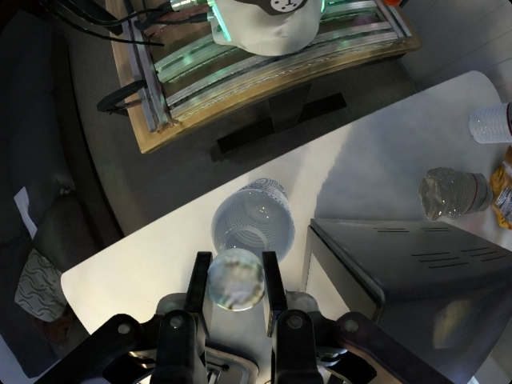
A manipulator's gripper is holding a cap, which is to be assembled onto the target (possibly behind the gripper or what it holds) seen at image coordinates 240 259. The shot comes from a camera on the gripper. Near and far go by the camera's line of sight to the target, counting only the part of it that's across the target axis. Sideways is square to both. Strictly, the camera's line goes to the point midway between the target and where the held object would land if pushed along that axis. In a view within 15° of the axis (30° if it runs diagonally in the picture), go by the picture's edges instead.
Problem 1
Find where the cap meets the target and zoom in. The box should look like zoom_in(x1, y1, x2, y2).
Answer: zoom_in(180, 210, 280, 310)
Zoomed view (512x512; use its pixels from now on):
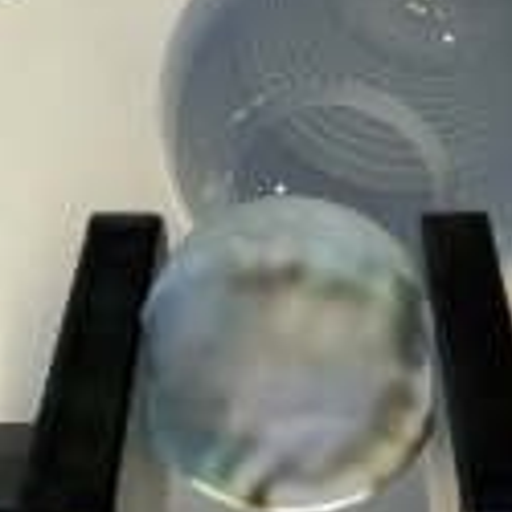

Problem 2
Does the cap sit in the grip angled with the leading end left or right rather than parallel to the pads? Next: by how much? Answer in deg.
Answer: Left, 0.1 degrees

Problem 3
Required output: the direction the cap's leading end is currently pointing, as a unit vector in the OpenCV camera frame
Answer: [-0.07, 0.02, 1.00]

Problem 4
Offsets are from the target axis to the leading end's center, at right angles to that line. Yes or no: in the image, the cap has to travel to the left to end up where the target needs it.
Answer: Yes

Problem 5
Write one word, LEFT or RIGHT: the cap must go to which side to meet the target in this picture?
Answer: LEFT

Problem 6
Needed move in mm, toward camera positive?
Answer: 2.1 mm

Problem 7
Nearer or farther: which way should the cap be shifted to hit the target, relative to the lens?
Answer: Nearer

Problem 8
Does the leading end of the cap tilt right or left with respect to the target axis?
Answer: Left

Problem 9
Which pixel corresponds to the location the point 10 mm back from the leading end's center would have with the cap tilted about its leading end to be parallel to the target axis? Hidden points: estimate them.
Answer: [268, 383]

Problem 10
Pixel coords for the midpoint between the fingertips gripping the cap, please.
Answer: [290, 289]

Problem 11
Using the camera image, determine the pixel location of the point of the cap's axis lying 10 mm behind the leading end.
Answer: [288, 369]

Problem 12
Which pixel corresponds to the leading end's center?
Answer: [289, 330]

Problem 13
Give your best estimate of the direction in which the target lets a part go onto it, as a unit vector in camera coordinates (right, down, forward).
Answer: [0.11, -0.13, 0.99]

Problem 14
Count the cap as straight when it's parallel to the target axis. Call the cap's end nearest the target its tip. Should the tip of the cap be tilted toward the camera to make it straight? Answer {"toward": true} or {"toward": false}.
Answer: {"toward": true}

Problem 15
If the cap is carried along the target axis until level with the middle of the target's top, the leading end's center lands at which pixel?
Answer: [313, 270]

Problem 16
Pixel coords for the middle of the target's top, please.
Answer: [312, 251]
